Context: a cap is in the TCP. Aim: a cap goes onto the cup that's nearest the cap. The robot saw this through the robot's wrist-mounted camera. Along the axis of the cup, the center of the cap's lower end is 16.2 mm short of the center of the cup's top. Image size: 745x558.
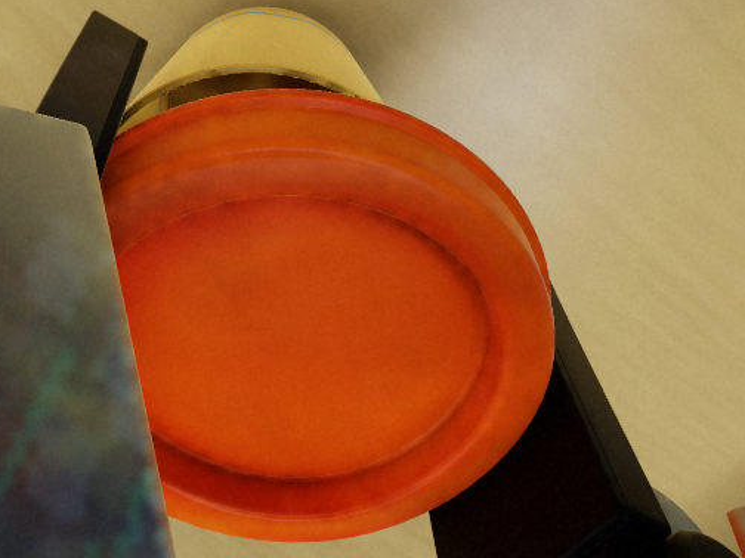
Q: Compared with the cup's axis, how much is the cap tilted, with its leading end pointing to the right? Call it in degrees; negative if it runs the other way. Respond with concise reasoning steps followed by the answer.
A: Leading end at [286, 319]
10 mm back along its center line: [289, 397]
If it were straight, that would be at [294, 379]
The difference has a component of 6.1 px to the left
At about 11.11 px/mm, that's 6.1 / 11.11 = 0.5 mm
Its tail end leans asin(0.5 / 10) = 3° that way, so its leading end points to the right
So: 3

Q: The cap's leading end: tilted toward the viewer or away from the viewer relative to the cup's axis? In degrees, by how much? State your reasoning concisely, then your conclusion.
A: Leading end at [286, 319]
10 mm back along its center line: [289, 397]
If it were straight, that would be at [294, 379]
The difference has a component of 18.8 px away from the viewer
At about 9.4 px/mm, that's 18.8 / 9.4 = 2.0 mm
Its tail end leans asin(2.0 / 10) = 12° that way, so its leading end points toward the viewer
So: toward, 12°

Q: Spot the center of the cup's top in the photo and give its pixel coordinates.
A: [259, 249]

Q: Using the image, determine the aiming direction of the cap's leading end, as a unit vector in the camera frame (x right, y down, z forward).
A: [-0.02, -0.50, 0.86]

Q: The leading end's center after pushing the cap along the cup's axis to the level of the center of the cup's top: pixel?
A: [276, 248]
